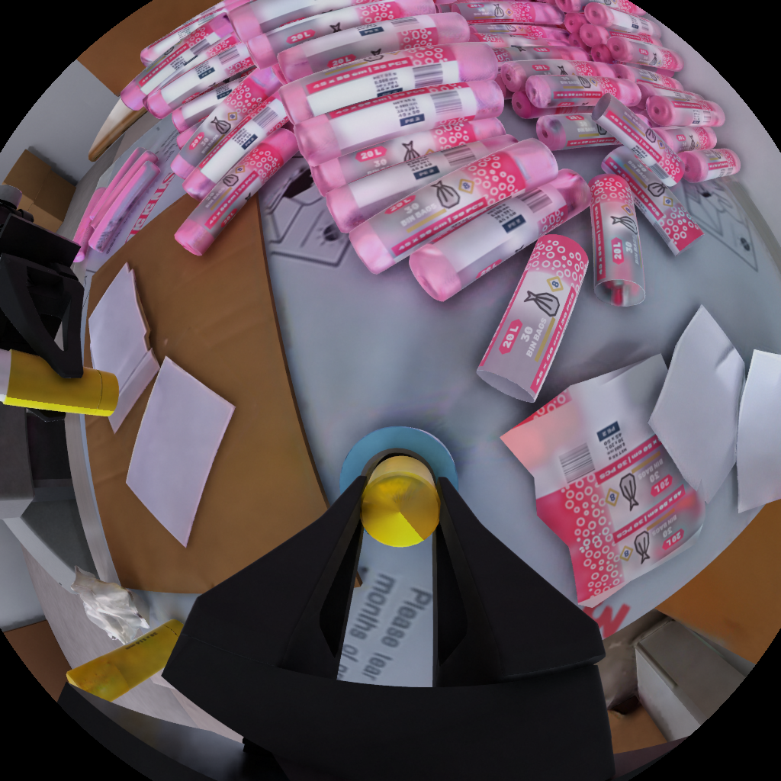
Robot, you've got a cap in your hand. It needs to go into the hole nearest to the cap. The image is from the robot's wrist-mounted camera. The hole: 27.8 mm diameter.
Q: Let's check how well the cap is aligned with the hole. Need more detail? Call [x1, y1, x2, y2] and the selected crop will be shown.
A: [320, 430, 460, 570]
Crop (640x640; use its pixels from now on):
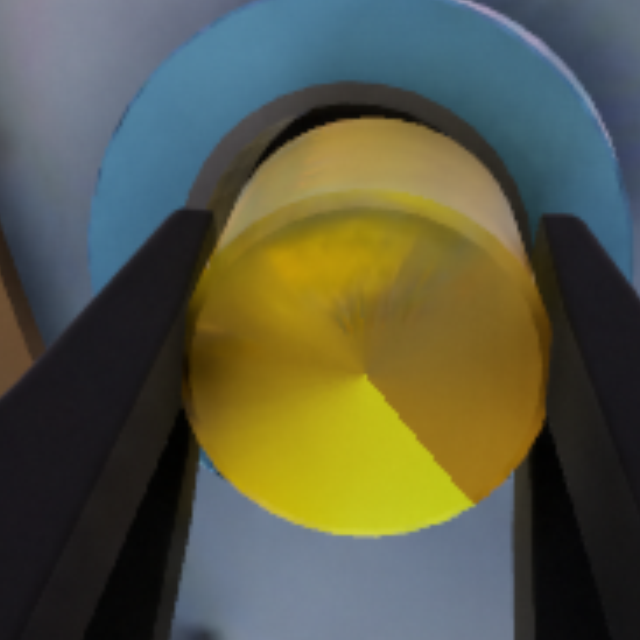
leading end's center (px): x=372, y=262
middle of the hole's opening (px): x=352, y=258
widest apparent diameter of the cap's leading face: 296 px
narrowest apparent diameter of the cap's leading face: 279 px
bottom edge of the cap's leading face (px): x=371, y=399
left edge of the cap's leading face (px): x=224, y=262
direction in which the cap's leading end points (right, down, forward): [0.05, 0.04, 1.00]
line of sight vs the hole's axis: 13°
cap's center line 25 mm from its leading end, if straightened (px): x=324, y=320
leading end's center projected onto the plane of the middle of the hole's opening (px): x=375, y=257
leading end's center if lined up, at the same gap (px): x=349, y=263
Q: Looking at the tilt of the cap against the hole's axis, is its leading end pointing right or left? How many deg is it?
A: left, 7°
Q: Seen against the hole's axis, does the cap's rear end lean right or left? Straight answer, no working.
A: right
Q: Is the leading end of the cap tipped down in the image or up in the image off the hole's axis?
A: up
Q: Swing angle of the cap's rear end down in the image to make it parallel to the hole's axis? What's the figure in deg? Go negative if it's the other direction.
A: -6
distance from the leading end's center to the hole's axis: 2 mm
